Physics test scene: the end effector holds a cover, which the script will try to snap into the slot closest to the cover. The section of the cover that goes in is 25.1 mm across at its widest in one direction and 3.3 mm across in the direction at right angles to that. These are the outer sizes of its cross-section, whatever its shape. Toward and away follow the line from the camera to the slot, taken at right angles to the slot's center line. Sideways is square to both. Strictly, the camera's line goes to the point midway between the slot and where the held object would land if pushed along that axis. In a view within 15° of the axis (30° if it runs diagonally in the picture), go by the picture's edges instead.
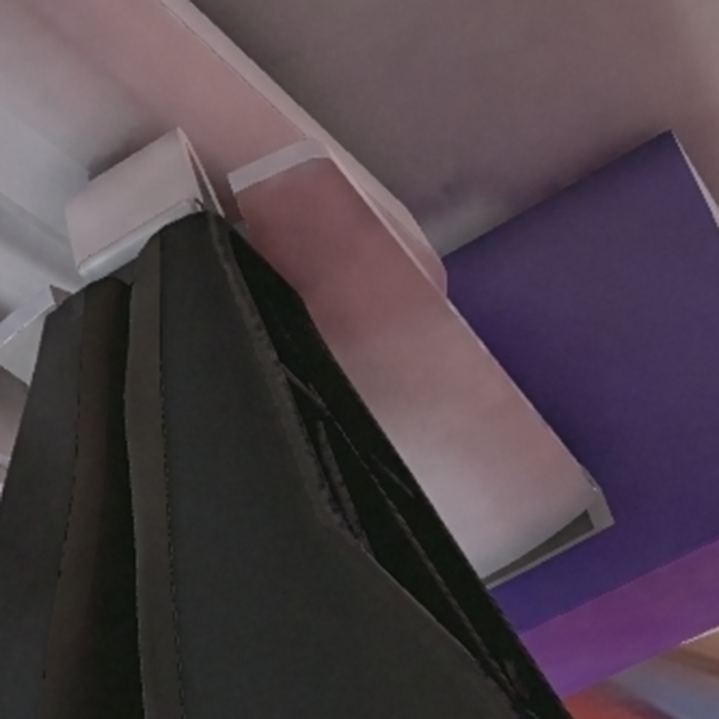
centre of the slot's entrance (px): [458, 565]
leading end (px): [492, 560]
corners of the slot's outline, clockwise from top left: [331, 596], [572, 474], [596, 531], [348, 653]
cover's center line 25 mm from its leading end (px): [386, 463]
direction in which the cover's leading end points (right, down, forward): [0.37, 0.39, 0.84]
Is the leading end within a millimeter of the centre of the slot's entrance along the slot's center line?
yes
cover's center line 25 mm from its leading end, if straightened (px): [372, 493]
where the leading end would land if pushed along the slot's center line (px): [494, 561]
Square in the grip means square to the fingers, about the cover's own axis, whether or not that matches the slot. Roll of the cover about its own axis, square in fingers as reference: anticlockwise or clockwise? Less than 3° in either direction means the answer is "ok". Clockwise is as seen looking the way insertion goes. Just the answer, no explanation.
ok
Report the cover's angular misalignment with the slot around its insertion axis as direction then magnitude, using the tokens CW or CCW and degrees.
CCW 5
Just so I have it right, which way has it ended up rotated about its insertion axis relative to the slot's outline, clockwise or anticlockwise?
Anticlockwise
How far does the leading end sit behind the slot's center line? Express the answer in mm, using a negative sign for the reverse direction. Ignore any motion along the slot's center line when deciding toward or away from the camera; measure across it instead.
-3.2
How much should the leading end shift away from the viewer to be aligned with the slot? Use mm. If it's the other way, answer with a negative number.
3.2
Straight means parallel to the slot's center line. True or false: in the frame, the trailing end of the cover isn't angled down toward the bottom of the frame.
True
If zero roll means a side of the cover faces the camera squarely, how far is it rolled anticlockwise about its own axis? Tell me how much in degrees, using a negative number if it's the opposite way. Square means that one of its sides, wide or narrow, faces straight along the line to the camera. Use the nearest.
-21
